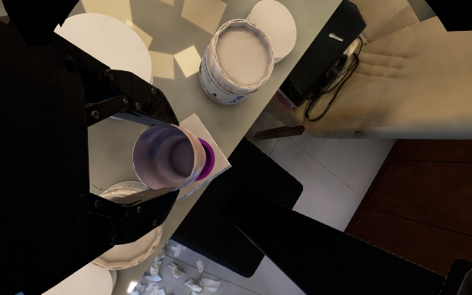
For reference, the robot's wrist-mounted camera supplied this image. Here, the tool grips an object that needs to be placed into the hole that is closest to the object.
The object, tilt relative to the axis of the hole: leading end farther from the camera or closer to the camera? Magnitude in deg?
5.0° closer
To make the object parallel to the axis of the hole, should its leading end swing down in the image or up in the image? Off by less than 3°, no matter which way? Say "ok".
down
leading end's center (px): x=187, y=157
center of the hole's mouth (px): x=192, y=159
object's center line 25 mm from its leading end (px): x=178, y=157
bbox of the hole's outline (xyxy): [174, 140, 211, 177]
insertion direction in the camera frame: [0.08, 0.06, 1.00]
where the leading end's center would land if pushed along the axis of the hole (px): x=192, y=159
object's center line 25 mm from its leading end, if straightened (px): x=181, y=155
